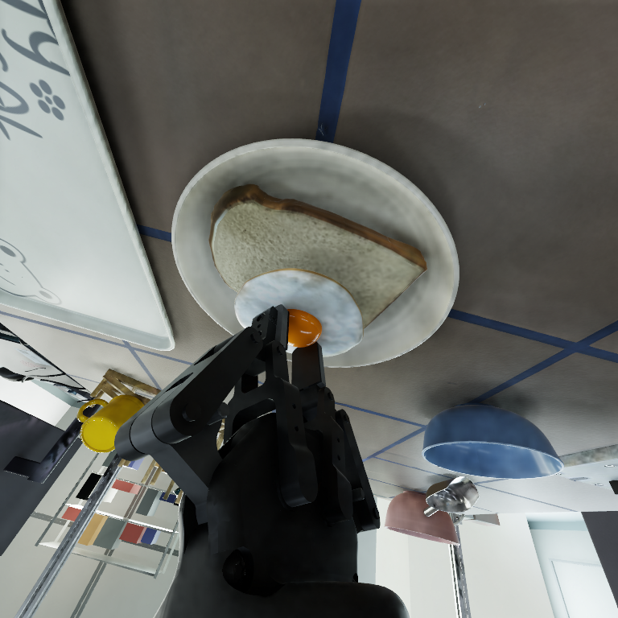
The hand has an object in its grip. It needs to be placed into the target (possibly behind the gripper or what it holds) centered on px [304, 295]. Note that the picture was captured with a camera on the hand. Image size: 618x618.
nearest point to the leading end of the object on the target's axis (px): (301, 309)
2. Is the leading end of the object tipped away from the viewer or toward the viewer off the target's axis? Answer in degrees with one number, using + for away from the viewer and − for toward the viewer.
+1
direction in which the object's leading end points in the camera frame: [0.19, -0.72, 0.67]
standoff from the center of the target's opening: 13.1 mm
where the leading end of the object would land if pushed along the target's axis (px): (303, 305)
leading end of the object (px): (299, 318)
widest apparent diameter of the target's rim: 283 px
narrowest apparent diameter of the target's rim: 209 px
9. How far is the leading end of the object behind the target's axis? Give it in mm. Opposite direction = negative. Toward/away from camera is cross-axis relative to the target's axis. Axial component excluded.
+10.9
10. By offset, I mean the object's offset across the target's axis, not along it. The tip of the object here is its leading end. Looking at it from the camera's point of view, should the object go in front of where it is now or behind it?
front
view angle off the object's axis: 51°
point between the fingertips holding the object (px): (290, 337)
